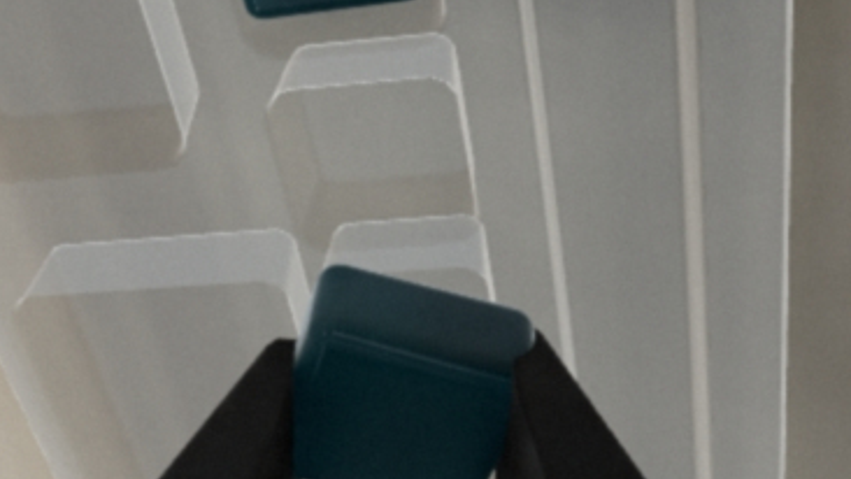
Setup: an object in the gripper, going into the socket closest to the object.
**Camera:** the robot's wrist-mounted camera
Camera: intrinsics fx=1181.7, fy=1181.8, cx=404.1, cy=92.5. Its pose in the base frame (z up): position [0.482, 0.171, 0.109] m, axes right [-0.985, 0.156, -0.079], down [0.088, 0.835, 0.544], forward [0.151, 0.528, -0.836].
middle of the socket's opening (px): (373, 169)
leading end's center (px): (402, 353)
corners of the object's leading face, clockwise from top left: (325, 249), (538, 304), (472, 445), (277, 398)
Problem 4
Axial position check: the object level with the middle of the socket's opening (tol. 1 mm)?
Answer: no
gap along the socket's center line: 29 mm
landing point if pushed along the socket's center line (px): (422, 173)
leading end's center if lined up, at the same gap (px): (343, 347)
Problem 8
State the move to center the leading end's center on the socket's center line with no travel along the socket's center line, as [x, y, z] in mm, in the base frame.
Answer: [5.5, -1.2, 0.0]
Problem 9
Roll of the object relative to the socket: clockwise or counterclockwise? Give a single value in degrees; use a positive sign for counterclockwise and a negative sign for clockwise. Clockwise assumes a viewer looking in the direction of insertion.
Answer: -25
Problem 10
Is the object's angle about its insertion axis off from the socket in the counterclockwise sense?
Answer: No.
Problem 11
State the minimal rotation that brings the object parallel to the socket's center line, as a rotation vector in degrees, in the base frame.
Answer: [0, 1, 0]
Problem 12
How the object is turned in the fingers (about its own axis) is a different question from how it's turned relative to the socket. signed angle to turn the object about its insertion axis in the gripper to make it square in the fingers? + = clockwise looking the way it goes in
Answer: -14°
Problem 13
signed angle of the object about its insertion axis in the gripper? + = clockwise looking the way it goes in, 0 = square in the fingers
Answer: +14°
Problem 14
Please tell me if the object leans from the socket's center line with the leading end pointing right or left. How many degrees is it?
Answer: 1 degree left
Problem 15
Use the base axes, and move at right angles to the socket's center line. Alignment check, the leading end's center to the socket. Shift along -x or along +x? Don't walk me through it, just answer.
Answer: +x
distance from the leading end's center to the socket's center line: 6 mm
